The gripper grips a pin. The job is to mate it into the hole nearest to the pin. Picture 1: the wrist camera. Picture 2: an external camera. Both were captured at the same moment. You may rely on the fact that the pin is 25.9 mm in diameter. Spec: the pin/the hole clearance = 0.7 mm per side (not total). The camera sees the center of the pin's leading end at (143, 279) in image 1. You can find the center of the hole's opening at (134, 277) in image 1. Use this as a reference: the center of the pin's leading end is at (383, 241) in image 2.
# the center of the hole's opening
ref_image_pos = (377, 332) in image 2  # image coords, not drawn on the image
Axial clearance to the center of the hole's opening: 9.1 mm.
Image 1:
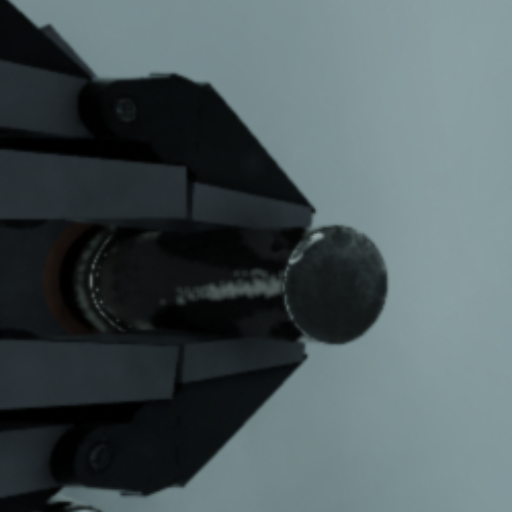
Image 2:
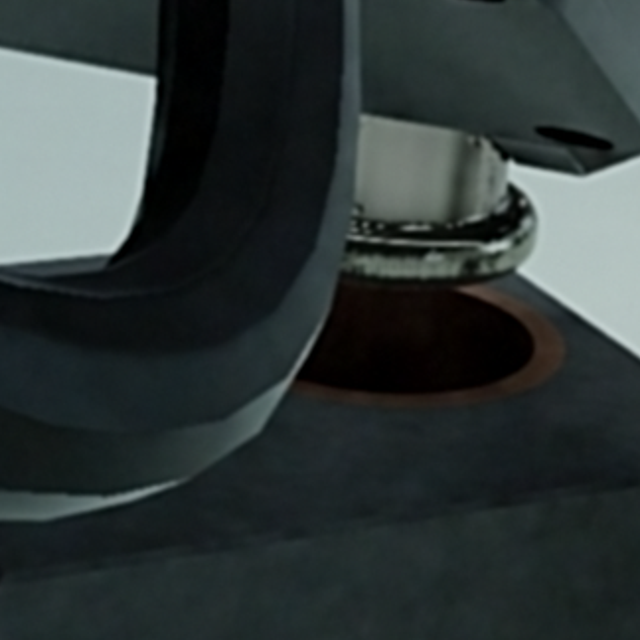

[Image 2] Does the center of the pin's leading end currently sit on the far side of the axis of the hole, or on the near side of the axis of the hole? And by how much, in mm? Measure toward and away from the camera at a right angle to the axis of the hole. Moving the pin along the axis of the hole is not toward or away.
near side, 2.2 mm
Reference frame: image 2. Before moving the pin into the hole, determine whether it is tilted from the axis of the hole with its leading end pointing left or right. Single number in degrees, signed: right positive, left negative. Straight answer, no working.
0
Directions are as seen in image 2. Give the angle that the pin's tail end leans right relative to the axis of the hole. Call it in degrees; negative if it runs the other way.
0
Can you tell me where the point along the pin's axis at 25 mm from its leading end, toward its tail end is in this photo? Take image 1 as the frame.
(208, 281)
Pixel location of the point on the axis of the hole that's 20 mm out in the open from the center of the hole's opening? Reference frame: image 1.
(181, 278)
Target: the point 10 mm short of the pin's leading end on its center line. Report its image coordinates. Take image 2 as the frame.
(394, 129)
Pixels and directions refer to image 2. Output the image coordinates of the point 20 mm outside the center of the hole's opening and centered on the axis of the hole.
(398, 112)
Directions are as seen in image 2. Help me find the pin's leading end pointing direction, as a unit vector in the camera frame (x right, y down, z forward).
[-0.13, 0.95, 0.30]
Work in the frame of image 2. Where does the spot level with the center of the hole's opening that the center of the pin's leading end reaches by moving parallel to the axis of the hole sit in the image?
(373, 341)
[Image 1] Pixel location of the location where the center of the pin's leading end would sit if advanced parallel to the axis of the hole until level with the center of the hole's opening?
(123, 279)
